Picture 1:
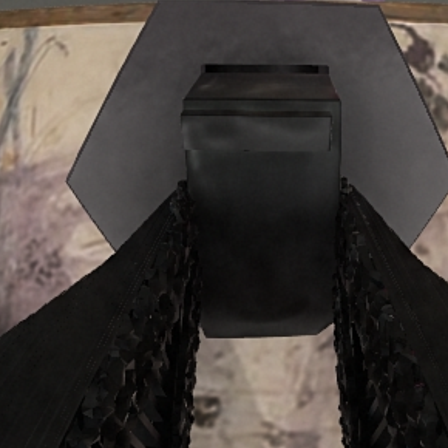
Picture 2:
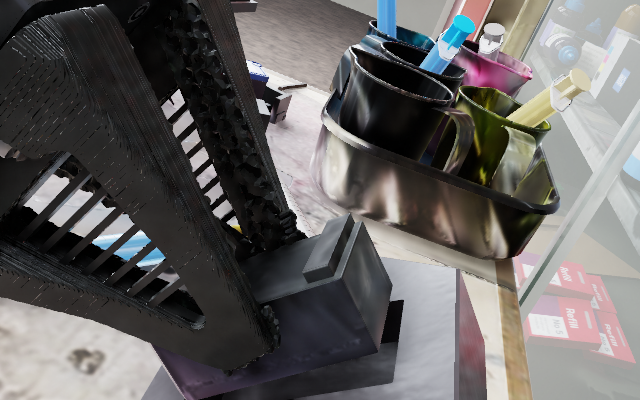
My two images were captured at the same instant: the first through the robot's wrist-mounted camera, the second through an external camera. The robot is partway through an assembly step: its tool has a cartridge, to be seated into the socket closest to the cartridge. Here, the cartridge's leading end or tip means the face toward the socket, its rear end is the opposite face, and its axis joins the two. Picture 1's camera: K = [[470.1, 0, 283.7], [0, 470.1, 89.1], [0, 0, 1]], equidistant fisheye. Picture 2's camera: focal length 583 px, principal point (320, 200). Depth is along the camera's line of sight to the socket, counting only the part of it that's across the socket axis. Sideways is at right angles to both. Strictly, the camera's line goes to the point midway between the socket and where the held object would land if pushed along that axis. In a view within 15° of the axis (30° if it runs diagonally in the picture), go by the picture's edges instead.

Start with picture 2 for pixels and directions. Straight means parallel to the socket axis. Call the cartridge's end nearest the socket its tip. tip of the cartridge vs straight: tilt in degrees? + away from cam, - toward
-6.9°
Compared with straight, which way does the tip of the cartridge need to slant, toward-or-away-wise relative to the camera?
Away from the camera
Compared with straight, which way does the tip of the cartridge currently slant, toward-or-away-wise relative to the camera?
Toward the camera
